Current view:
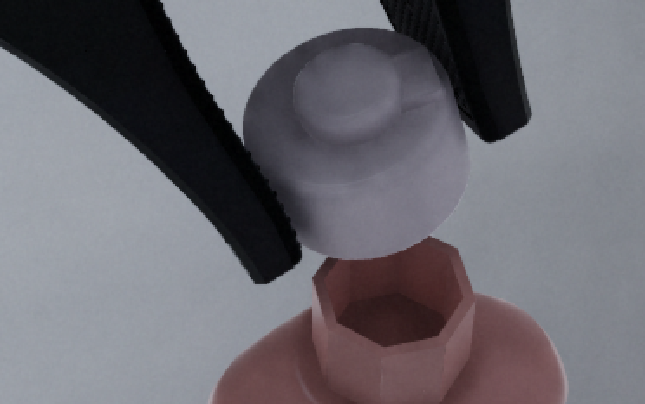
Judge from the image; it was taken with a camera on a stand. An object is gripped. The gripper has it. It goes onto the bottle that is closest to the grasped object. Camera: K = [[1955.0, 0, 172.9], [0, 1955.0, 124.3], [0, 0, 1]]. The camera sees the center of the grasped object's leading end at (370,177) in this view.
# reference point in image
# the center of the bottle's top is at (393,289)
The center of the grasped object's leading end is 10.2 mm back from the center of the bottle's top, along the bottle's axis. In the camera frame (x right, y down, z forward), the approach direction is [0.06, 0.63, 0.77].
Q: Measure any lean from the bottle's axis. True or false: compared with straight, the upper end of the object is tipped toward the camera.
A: True
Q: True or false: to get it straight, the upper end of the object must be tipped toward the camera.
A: False
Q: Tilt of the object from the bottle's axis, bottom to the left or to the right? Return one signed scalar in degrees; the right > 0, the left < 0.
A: 13
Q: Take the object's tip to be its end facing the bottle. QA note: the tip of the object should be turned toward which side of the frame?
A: Left
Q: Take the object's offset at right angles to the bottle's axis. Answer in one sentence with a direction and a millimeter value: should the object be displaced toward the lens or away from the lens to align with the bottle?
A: It should be displaced 9.4 mm toward the lens.
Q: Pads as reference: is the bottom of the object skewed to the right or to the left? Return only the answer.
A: left
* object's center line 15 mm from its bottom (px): (342,103)
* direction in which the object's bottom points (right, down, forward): [0.29, 0.60, 0.75]
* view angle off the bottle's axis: 34°
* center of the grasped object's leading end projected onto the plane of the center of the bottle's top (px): (368,226)
